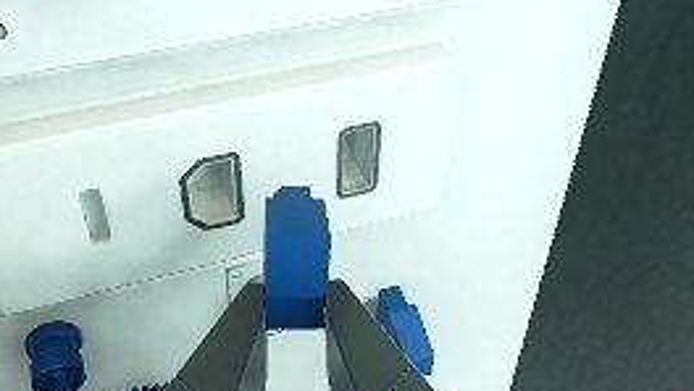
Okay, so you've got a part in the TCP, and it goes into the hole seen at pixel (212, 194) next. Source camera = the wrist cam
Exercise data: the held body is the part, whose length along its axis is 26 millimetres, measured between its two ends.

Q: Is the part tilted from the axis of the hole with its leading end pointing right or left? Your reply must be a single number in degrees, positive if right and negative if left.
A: 10
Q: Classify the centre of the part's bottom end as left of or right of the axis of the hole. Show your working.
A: Leading end at (290, 219), hole at (212, 194)
Gap along the axis ≈ 19.0 mm
Pushed straight in, it lands at (265, 165)
Its miss has a component of 60.0 px right
Scale that way ≈ 4.25 px/mm
Offset = 60.0 / 4.25 = 14.1 mm
=> Right
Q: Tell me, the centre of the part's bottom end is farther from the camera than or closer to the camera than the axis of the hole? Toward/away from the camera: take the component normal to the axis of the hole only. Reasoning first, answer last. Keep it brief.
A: Leading end at (290, 219), hole at (212, 194)
Gap along the axis ≈ 19.0 mm
Pushed straight in, it lands at (265, 165)
Its miss has a component of 6.5 px closer to the camera
Scale that way ≈ 3.09 px/mm
Offset = 6.5 / 3.09 = 2.1 mm
=> Closer
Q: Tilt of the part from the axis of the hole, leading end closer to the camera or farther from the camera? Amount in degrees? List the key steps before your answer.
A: If it were straight, the part would be seen about 47° from end-on
It's seen about 29° from end-on
Its back end leans 47 - 29 = 18° closer to the camera, so its leading end points farther from the camera
=> 18° farther
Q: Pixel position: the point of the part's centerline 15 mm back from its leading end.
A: (293, 254)
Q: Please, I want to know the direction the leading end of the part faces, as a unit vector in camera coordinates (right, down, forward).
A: [-0.10, -0.43, 0.90]
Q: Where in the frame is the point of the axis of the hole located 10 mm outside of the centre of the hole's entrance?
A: (223, 222)
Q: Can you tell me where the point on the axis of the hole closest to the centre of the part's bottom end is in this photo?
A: (233, 250)
